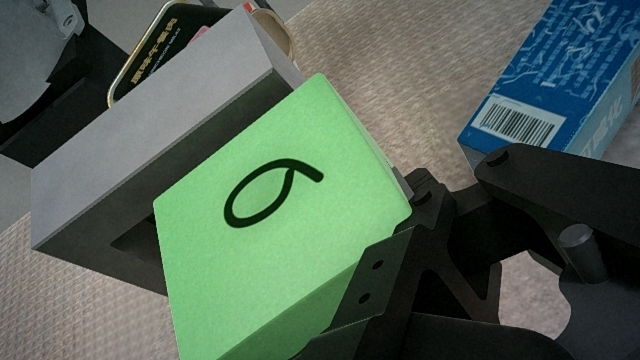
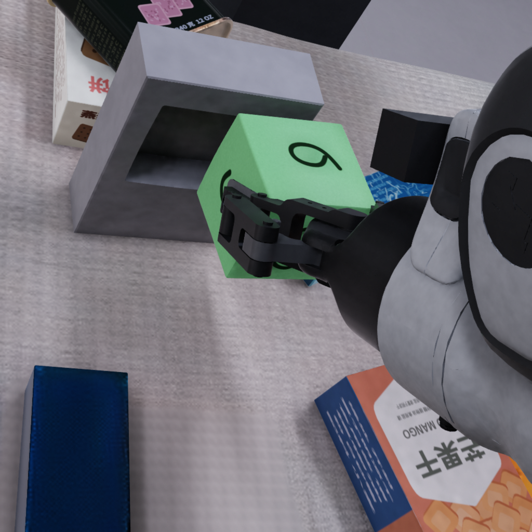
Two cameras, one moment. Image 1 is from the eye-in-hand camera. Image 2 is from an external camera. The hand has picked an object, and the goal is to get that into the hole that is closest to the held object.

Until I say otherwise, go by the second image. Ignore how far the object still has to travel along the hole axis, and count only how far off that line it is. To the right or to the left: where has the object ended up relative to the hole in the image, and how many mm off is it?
To the right, 39 mm
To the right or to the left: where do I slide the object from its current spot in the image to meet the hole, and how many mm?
To the left, 39 mm
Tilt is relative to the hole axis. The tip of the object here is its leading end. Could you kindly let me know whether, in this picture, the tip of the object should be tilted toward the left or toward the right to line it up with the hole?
The tip should be tilted toward the right.
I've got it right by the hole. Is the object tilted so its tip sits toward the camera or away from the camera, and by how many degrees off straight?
Tip away from the camera, 4.0°
